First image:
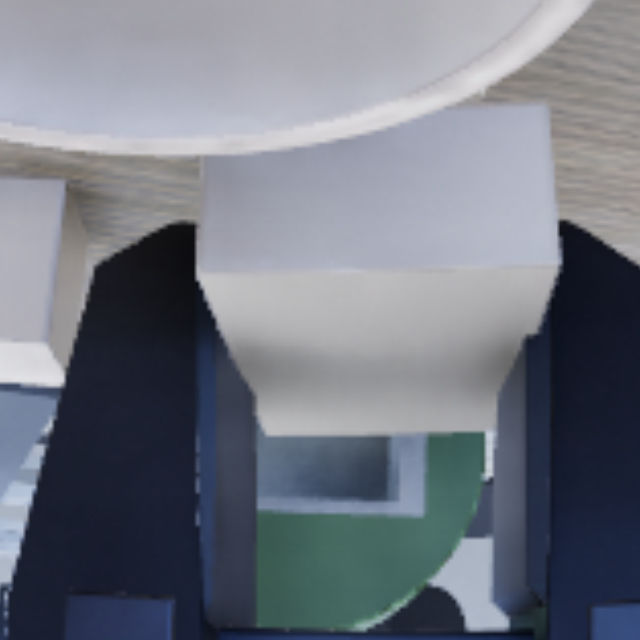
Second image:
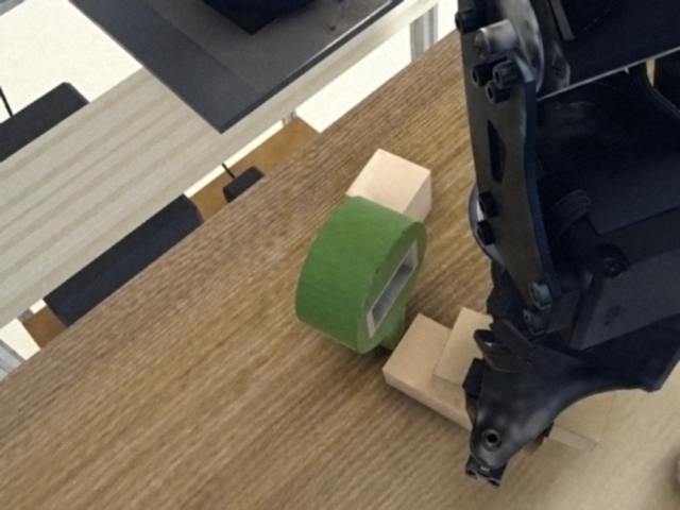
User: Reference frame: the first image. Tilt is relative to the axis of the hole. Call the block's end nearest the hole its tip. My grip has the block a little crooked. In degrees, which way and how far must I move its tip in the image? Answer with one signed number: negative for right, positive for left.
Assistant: 5°

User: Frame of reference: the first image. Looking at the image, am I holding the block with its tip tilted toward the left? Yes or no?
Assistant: No

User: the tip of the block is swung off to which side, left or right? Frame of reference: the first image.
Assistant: right

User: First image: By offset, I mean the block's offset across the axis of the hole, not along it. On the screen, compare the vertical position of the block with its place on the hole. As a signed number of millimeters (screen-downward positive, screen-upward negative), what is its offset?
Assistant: -2.2 mm

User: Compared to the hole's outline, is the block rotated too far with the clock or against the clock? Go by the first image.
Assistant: against

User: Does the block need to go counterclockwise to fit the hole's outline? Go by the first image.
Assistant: No

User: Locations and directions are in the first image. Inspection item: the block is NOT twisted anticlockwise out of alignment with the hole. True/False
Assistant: False

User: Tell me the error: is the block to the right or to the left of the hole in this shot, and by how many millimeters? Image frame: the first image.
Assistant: To the right, 11.2 millimeters

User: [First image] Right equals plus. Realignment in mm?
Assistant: -11.2 mm
